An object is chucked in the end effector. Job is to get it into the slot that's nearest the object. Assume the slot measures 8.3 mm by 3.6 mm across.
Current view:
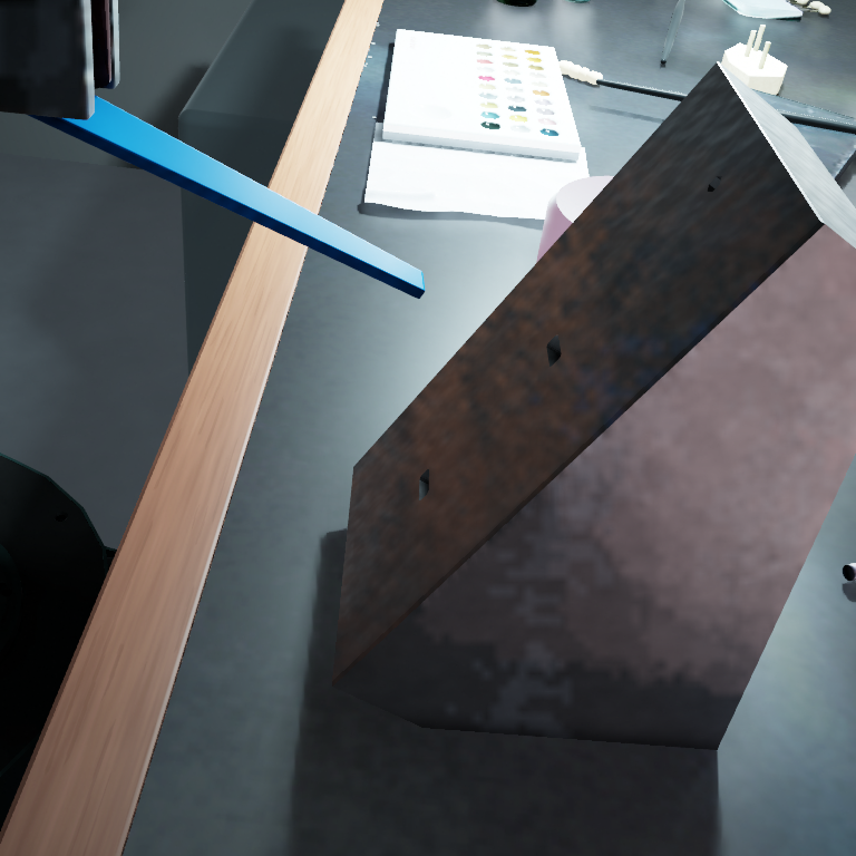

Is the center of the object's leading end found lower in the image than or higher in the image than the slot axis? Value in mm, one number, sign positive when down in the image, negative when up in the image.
3.4

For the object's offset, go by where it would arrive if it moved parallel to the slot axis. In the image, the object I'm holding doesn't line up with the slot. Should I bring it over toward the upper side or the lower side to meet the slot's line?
upper

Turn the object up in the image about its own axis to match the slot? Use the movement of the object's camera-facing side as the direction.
Yes

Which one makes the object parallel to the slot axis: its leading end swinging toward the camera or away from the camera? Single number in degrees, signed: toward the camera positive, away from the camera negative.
-1.2

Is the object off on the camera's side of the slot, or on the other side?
the other side

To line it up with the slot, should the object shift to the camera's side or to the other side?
the camera's side
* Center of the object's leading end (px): x=423, y=286
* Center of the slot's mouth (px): x=553, y=350
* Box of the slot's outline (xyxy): [546, 333, 561, 367]
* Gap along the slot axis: 29.7 mm
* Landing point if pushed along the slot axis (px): x=541, y=362
